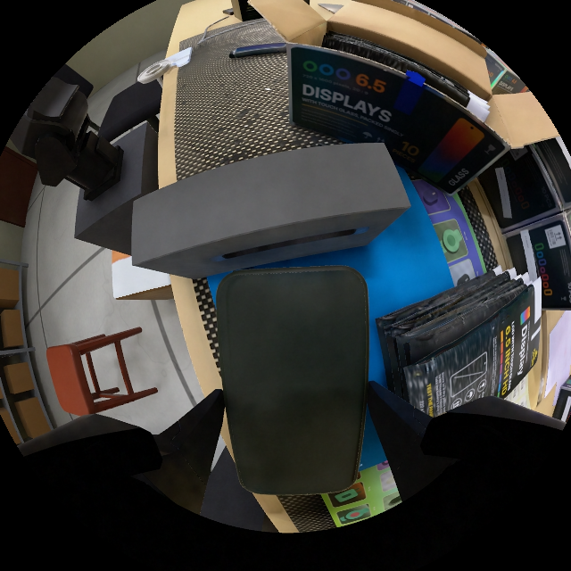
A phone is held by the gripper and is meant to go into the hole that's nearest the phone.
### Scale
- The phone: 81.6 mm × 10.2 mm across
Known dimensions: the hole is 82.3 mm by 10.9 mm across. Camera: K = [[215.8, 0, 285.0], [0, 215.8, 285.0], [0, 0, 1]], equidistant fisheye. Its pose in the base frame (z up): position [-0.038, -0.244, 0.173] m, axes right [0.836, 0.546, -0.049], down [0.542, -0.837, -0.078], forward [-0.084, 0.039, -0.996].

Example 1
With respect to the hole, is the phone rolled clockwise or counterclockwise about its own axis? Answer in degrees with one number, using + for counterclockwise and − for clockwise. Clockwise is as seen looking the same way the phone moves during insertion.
-1
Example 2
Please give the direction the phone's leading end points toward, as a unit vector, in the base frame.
[-0.58, 0.81, 0.02]
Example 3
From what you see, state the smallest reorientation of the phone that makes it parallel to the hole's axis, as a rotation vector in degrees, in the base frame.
[-1, -1, 8]
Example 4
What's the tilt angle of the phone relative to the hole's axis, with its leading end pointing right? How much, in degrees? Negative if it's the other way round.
8
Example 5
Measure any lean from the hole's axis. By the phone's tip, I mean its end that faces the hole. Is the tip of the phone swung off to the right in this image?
Yes.
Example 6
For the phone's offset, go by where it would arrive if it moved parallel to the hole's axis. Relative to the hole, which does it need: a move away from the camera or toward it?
away
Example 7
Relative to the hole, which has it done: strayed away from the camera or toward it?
toward
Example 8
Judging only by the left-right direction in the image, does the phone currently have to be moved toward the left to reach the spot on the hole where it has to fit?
No
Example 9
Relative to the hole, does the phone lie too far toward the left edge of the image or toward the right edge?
It lies too far toward the left edge.
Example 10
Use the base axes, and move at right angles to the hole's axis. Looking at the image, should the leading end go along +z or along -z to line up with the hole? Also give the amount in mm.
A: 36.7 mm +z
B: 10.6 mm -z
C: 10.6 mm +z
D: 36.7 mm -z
B
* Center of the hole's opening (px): (289, 243)
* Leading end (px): (290, 267)
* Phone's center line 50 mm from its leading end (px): (294, 361)
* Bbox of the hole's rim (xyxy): [222, 229, 356, 258]
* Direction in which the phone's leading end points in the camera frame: [-0.04, -1.00, 0.06]
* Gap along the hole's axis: 16.4 mm
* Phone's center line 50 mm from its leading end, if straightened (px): (307, 360)
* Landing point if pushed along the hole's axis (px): (284, 238)
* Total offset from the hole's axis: 10.8 mm
